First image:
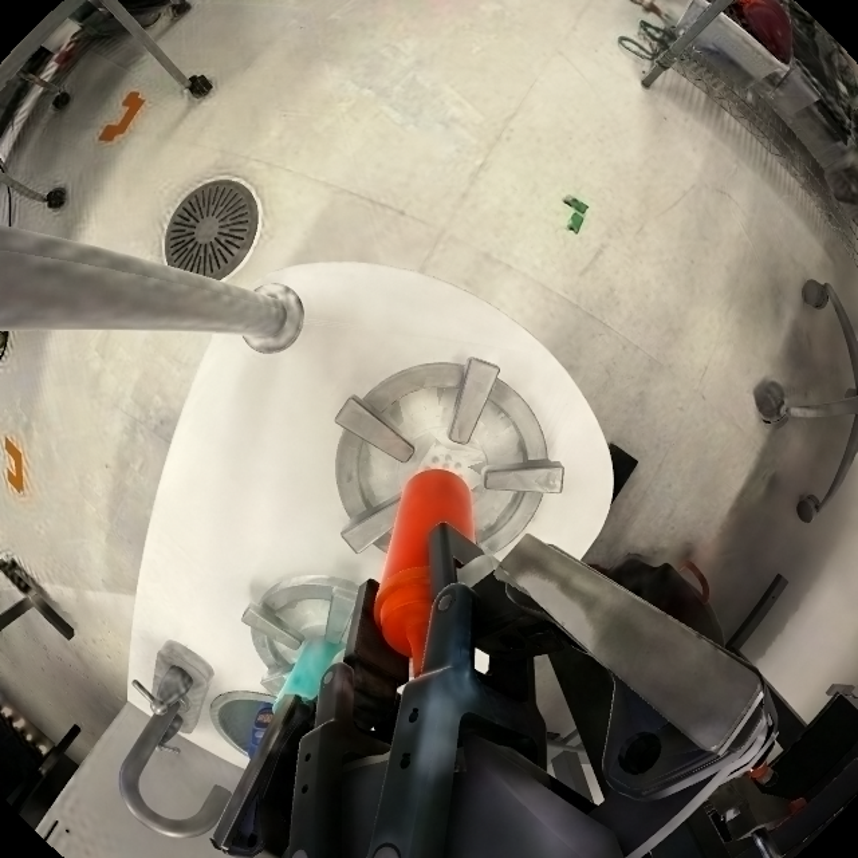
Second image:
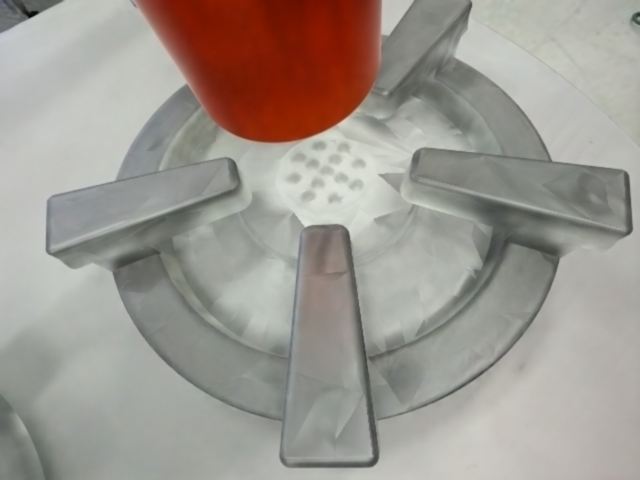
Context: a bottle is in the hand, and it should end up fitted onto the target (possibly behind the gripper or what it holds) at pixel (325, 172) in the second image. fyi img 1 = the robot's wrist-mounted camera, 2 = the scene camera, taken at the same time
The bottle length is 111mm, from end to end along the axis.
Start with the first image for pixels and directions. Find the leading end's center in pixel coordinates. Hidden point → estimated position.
(436, 500)

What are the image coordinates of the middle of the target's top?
(443, 474)

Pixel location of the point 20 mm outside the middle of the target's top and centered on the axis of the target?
(444, 485)

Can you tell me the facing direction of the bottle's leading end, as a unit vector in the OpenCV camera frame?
[0.03, -0.29, 0.96]

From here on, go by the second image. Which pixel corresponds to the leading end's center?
(287, 68)

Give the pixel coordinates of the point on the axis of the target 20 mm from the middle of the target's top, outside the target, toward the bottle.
(320, 122)

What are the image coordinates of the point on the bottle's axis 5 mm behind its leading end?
(281, 45)

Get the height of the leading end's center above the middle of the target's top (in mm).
35.7

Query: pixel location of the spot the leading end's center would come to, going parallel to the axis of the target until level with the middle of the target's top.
(306, 175)

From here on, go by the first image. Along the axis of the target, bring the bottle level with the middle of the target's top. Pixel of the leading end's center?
(435, 478)

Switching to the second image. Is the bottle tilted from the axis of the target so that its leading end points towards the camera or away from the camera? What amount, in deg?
5 degrees away

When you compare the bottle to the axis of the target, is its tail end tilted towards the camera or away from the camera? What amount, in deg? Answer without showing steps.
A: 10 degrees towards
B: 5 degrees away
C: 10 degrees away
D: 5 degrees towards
D

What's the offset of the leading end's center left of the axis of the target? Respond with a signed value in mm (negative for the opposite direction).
5.4

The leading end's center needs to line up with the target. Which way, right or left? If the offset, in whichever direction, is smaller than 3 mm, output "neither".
right

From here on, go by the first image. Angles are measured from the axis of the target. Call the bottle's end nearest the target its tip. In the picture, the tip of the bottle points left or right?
right

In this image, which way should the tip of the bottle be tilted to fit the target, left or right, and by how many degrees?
Left, 3 degrees
